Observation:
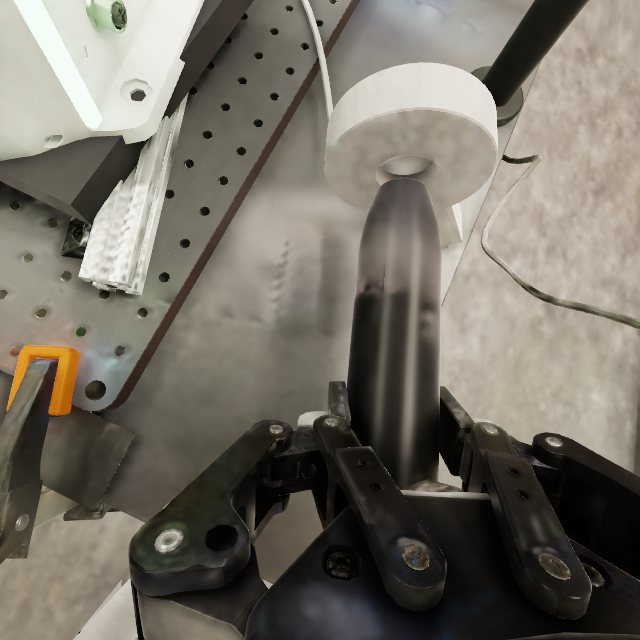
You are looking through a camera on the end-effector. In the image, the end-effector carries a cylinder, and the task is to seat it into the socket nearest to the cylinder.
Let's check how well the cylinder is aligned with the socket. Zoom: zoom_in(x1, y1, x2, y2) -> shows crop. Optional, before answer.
zoom_in(200, 80, 510, 390)
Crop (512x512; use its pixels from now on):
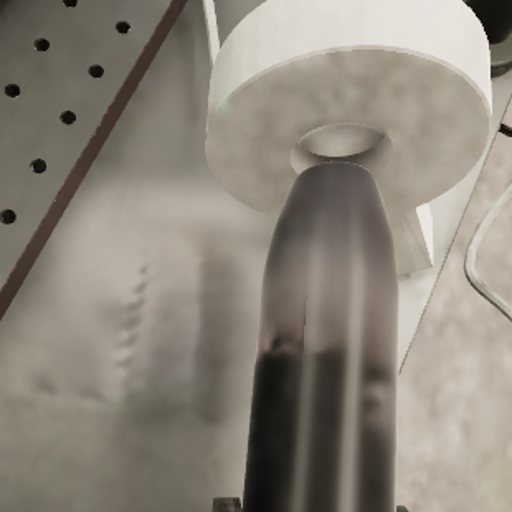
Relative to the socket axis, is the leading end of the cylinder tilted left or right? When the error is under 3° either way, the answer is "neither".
neither
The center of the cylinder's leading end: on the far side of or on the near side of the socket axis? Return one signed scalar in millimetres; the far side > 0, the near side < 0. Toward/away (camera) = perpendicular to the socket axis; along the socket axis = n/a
-3
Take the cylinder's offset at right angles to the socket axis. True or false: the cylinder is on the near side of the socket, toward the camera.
True
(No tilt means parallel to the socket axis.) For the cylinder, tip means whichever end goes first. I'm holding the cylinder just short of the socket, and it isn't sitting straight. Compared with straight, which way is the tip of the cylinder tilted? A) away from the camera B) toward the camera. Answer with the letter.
A
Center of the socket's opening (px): [340, 156]
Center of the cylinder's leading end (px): [333, 184]
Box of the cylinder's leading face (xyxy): [292, 157, 376, 207]
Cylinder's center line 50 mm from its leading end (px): [325, 337]
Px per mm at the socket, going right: 3.3
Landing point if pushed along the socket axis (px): [334, 150]
